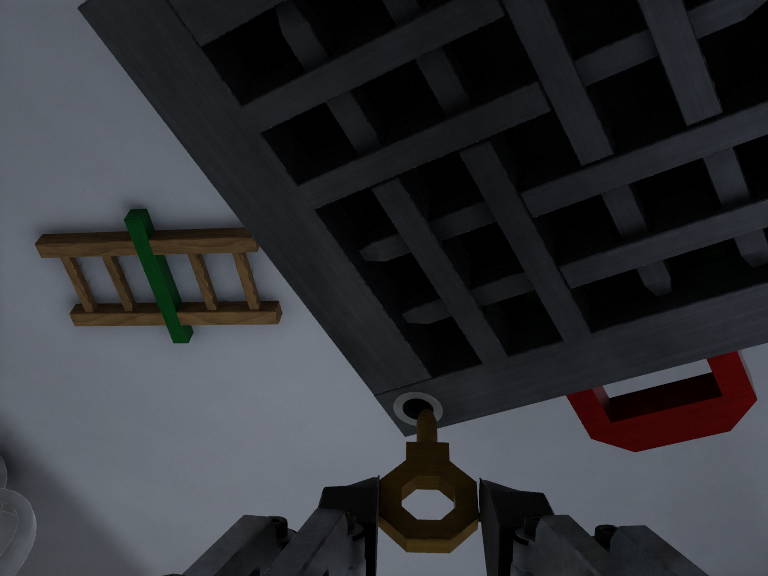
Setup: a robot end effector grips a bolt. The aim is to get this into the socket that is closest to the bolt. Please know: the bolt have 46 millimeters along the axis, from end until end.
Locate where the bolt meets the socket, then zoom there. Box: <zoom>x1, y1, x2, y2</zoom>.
<zoom>360, 360, 500, 500</zoom>
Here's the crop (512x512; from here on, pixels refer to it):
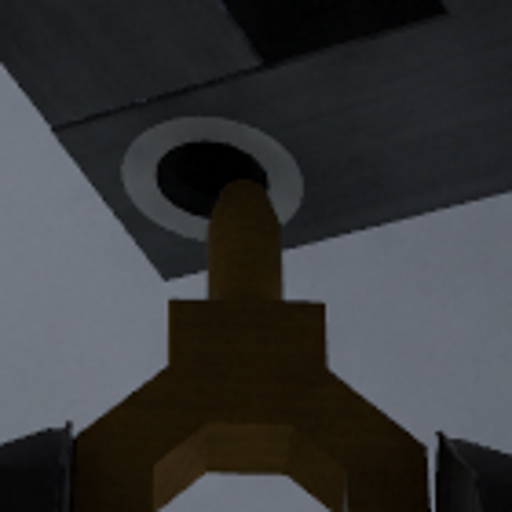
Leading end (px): (243, 192)
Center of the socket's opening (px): (212, 180)
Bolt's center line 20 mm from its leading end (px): (246, 390)
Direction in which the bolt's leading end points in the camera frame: [0.03, -0.63, 0.77]
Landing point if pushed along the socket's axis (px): (248, 161)
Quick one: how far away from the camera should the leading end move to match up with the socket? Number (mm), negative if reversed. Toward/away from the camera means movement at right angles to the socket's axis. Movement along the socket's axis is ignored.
+2.9
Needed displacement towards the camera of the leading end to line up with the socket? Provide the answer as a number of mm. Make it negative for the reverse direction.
-2.9
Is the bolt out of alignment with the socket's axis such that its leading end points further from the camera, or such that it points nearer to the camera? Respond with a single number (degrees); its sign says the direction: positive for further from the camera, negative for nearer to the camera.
+1
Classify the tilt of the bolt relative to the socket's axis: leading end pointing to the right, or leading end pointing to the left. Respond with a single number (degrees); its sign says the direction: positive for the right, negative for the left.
-7
